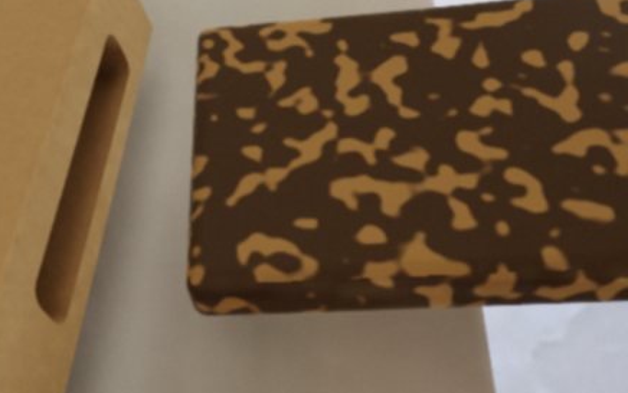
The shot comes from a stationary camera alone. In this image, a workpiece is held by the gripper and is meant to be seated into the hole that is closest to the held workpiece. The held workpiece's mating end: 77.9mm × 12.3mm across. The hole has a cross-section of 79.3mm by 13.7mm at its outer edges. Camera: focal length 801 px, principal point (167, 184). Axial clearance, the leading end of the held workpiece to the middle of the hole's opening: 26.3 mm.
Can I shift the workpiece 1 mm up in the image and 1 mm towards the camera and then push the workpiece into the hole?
Not yet. That move goes the wrong way. Tilt the workpiece's rear end 4° up in the image and 13° towards the camera, pivoting on its leading end. Twist it 3° counterclockwise, as seen from its rear end. Shift the workpiece 1 mm up in the image and 1 mm away from the camera. Then push it straight in.
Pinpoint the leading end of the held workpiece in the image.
(193, 154)
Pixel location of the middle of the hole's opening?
(88, 164)
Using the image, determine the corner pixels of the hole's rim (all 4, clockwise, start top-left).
(109, 27), (131, 66), (63, 331), (31, 298)
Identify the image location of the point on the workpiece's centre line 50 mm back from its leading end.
(432, 137)
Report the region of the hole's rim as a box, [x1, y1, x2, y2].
[31, 27, 131, 331]
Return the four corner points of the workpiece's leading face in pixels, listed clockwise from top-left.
(196, 27), (201, 61), (190, 317), (182, 285)
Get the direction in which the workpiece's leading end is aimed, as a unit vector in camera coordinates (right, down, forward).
[-0.99, 0.06, 0.15]
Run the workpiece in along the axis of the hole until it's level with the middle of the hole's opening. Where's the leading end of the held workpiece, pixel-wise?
(86, 169)
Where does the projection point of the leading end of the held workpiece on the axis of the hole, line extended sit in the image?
(194, 149)
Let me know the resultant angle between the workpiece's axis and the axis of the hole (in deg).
14°
